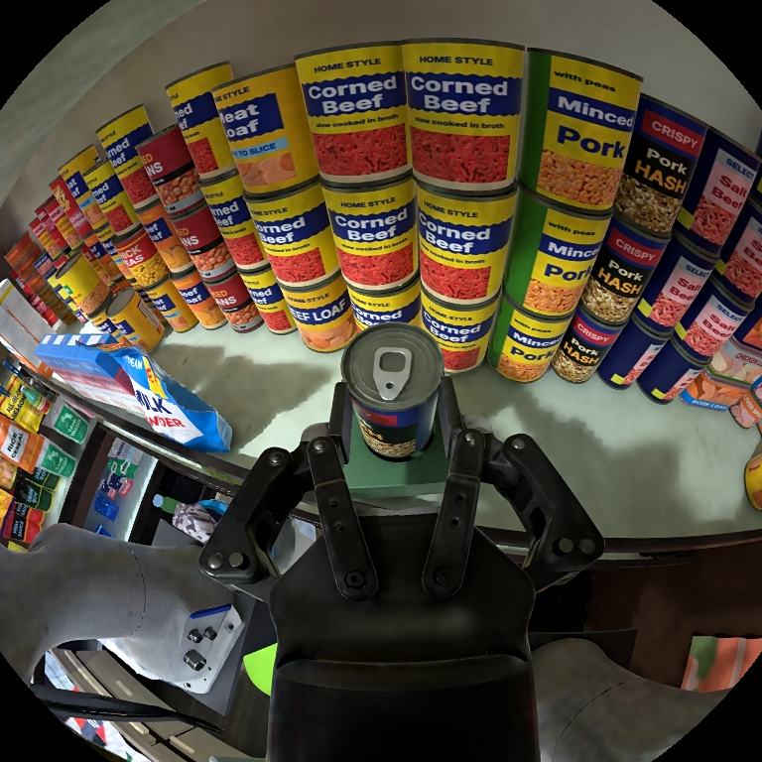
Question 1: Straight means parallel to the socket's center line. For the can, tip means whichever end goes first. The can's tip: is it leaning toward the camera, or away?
away
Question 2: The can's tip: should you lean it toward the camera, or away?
toward
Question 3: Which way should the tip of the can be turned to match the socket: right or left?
Right
